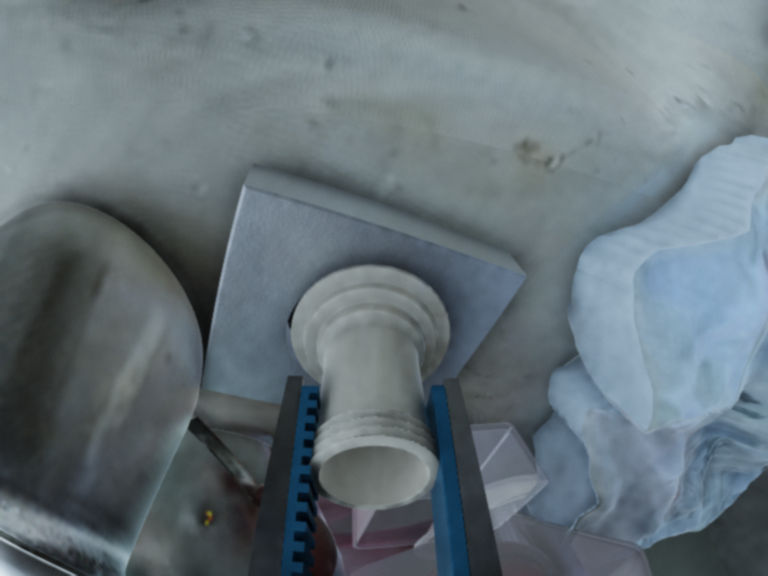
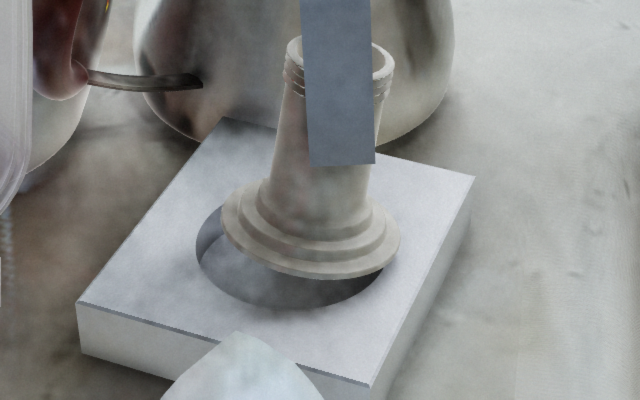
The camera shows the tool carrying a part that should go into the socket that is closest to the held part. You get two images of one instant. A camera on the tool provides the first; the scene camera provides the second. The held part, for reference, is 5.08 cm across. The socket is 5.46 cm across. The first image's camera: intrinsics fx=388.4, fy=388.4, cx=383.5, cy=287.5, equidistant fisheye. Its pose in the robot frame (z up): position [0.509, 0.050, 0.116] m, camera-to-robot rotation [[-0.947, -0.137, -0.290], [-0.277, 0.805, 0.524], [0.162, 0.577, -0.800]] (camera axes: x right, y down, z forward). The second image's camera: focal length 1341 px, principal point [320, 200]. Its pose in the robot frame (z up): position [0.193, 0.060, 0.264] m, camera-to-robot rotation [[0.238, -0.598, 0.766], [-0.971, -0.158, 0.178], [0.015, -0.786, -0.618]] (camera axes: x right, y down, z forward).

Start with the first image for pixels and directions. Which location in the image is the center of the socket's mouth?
[367, 335]
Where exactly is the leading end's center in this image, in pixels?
[370, 336]
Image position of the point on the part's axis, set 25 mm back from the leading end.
[371, 390]
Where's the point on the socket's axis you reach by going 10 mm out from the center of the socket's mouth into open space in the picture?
[371, 356]
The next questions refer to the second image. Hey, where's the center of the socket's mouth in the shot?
[292, 244]
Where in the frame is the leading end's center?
[310, 228]
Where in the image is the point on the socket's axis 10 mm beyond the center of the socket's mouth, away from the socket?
[292, 216]
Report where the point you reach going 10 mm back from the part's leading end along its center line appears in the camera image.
[315, 197]
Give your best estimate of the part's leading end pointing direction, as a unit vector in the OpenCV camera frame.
[-0.15, 0.85, 0.51]
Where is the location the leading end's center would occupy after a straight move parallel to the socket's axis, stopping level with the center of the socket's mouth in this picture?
[310, 245]
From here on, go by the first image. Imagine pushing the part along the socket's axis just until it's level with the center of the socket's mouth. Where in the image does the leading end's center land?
[368, 324]
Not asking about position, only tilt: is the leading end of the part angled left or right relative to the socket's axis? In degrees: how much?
6.0° right
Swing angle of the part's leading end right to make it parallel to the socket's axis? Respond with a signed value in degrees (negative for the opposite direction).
-6.0
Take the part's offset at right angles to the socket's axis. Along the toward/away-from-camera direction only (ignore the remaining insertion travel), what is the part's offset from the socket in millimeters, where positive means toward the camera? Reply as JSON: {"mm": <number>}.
{"mm": 5}
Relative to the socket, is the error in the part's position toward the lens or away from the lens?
Toward the lens
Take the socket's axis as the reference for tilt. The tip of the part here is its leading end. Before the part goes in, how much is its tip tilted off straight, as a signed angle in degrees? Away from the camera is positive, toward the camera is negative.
+8.9°
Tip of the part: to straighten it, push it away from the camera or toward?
Toward
